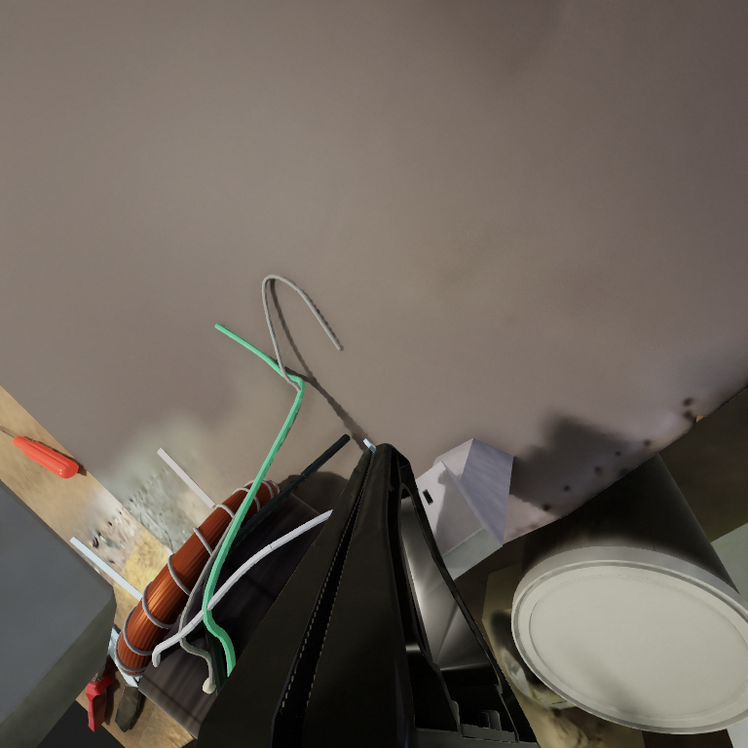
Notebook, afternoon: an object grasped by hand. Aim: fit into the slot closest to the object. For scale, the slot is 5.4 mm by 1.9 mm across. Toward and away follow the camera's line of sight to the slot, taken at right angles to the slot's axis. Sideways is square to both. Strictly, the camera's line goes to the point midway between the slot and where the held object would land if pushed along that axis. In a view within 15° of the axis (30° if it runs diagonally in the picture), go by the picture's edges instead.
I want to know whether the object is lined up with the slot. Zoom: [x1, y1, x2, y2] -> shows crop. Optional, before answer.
[380, 440, 480, 540]
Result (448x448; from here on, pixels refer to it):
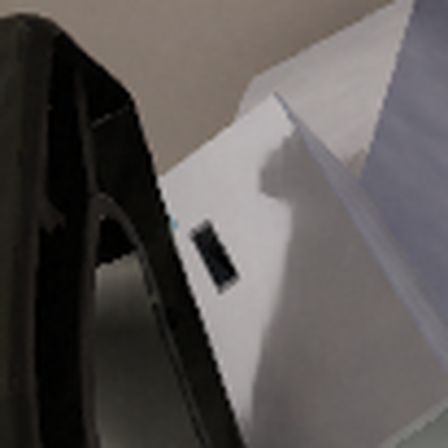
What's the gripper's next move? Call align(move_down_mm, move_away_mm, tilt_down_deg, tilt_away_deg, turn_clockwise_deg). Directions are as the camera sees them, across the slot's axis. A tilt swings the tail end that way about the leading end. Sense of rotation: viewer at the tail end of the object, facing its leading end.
align(-0.4, 0.3, 0, 0, 11)
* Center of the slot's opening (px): (214, 255)
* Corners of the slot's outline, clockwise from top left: (192, 237), (210, 224), (237, 275), (218, 288)
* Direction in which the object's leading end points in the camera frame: [0.54, 0.60, 0.59]
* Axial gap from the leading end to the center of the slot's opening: 9.0 mm
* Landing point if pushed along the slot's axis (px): (213, 261)
